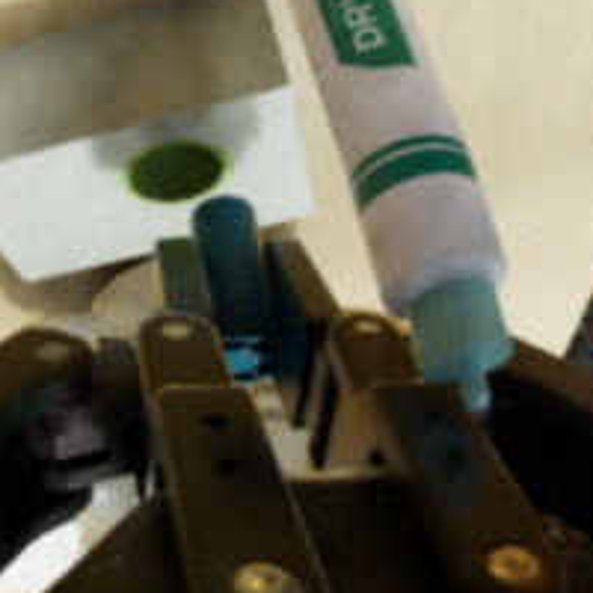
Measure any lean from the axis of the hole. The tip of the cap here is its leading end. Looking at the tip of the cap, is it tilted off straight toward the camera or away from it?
Away

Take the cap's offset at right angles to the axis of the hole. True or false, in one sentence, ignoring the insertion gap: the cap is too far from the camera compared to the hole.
True, it is too far from the camera.

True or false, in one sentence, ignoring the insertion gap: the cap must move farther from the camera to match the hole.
False, it must not move farther from the camera.

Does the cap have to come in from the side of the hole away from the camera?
Yes

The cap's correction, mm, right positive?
-8 mm

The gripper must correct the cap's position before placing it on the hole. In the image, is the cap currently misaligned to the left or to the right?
To the right

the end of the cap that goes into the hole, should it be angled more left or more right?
left

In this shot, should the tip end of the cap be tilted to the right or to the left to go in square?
It should be tilted to the left.

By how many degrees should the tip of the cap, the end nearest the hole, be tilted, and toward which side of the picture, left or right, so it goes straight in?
4.7° to the left
